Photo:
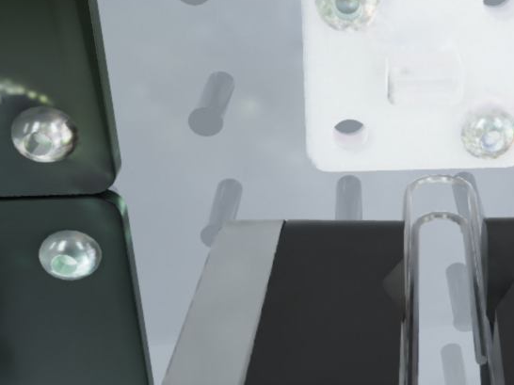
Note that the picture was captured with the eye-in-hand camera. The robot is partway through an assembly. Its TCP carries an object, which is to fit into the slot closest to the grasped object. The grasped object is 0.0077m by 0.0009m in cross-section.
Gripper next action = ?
Swing the object's rear end 4° right and 7° away from the camera, pivoting on its leading end. Roll it 2° clockwise, as seen from its rear end. Shift the object 1 mm right and 6 mm away from the camera. Then push it straight in.
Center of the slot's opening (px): [426, 86]
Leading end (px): [438, 175]
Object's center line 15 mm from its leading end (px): [442, 256]
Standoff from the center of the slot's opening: 33 mm
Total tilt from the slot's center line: 8°
